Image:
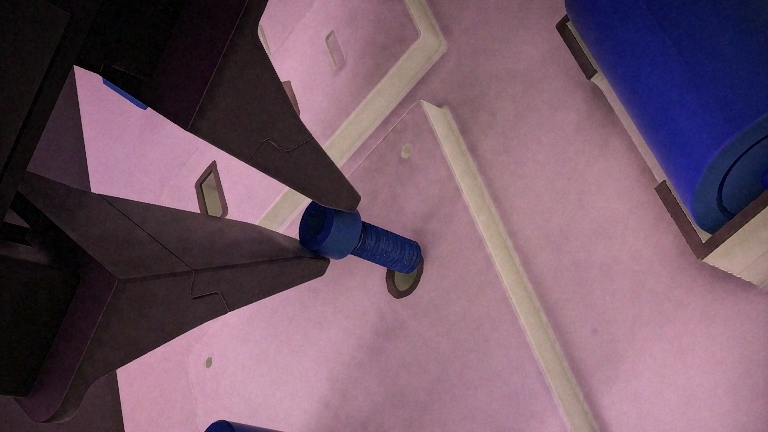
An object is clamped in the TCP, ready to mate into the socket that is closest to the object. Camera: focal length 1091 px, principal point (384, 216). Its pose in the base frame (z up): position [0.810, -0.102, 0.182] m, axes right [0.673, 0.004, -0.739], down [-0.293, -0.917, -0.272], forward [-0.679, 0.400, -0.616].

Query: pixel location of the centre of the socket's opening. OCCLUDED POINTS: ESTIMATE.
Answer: (404, 272)
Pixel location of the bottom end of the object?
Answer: (409, 257)
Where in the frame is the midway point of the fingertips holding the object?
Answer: (331, 234)
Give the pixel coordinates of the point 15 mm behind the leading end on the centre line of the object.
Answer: (361, 240)
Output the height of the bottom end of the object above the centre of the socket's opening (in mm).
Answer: 1
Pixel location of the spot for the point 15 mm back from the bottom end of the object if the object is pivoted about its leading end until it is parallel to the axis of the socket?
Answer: (361, 241)
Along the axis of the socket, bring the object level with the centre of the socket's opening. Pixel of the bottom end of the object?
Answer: (412, 258)
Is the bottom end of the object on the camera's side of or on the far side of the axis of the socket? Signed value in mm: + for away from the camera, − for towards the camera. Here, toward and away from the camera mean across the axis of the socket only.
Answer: -1
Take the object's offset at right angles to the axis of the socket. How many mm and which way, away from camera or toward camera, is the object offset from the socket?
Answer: 1 mm toward the camera.
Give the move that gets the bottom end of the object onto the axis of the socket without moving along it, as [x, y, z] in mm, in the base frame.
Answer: [-2.8, -2.8, 0.0]
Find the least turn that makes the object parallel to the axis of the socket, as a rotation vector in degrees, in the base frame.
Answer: [0, 0, 0]
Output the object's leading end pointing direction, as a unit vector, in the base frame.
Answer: [0.00, 0.00, -1.00]
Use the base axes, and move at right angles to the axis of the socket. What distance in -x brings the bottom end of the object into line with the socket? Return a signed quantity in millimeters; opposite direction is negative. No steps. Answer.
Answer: 3
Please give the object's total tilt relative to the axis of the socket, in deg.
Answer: 0
